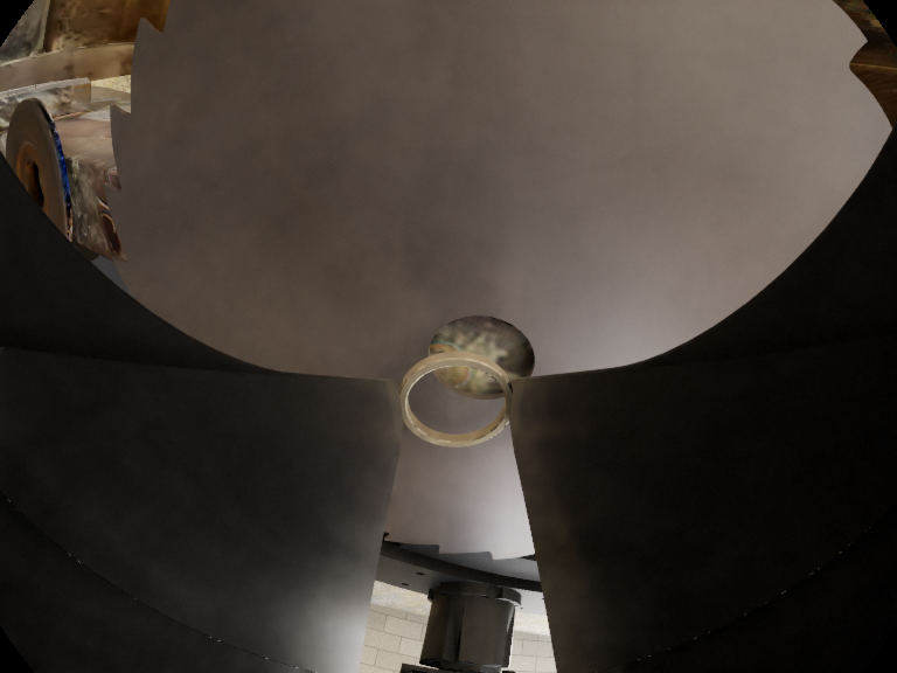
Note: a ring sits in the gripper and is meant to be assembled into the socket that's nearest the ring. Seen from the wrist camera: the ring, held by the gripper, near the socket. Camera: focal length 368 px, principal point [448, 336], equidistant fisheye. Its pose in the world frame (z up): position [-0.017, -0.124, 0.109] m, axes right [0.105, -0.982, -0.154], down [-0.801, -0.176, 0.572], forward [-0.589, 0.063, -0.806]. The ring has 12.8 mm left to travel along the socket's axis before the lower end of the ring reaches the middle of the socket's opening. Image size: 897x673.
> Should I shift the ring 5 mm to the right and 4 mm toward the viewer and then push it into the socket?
Not yet. Swing the ring's tail end 8 degrees to the left and 7 degrees away from the viewer, pivoting on its leading end. Then make that move, and slide it straight in.
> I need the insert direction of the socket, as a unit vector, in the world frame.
[0.00, 0.00, -1.00]
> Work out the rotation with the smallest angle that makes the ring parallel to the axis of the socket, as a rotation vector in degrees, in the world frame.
[-7, -7, 0]
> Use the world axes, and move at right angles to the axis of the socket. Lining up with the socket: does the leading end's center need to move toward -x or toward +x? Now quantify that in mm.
+x, 4 mm
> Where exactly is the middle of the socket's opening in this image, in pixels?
[481, 361]
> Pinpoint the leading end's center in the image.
[456, 399]
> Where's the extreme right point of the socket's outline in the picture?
[533, 369]
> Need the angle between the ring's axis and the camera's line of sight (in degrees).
39 degrees
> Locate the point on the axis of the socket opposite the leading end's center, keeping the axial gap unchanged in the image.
[476, 392]
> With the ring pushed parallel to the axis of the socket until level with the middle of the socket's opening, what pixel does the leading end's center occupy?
[462, 368]
